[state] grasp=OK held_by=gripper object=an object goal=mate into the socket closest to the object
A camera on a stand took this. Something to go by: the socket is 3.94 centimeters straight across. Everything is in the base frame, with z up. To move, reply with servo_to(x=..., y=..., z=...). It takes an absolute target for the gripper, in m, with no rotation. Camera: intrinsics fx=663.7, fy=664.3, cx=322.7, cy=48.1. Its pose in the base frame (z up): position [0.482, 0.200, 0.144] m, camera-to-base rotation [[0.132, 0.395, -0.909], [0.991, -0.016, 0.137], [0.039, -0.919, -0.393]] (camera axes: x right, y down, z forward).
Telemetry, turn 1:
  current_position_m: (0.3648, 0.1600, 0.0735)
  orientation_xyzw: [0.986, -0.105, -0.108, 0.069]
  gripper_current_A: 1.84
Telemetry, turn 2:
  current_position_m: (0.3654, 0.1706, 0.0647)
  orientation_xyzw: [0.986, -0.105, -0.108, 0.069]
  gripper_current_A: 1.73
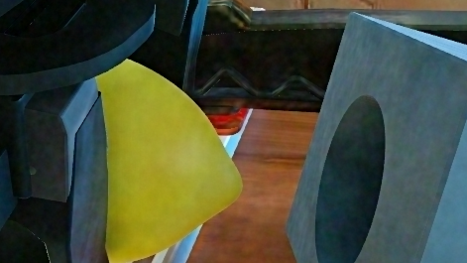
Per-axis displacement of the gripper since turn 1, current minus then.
(0.0006, 0.0106, -0.0088)

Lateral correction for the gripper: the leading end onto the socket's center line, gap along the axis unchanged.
servo_to(x=0.3626, y=0.1720, z=0.0694)

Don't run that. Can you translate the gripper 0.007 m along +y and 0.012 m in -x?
servo_to(x=0.3534, y=0.1776, z=0.0647)
